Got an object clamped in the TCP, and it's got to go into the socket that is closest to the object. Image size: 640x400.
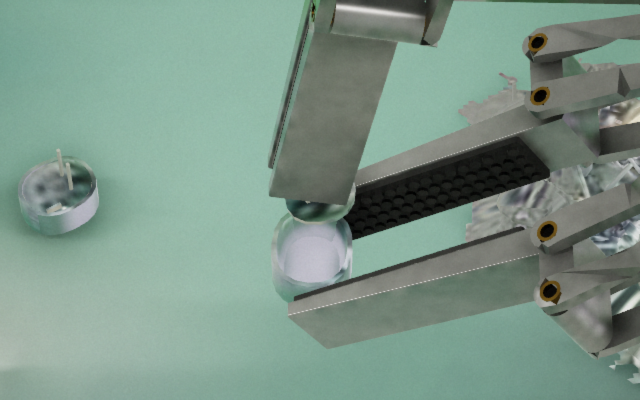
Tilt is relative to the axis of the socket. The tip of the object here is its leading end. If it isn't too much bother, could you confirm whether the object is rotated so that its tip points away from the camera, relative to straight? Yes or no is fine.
No
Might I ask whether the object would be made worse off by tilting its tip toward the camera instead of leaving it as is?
Yes
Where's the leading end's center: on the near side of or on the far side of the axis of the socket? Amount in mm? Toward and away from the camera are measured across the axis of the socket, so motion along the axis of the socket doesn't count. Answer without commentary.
far side, 8.7 mm
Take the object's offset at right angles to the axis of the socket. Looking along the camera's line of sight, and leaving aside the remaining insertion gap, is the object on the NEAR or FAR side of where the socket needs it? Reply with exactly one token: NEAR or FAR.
FAR
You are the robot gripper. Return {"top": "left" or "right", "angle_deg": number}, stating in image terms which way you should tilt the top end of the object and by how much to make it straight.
{"top": "right", "angle_deg": 8}
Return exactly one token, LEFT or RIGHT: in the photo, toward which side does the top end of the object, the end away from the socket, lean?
LEFT
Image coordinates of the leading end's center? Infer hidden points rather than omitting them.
[320, 193]
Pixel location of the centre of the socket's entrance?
[312, 246]
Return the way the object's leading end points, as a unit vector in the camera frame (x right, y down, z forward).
[0.14, 0.70, 0.71]
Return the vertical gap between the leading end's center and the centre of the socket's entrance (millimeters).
13.8 mm
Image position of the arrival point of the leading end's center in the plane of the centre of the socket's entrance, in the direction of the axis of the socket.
[319, 220]
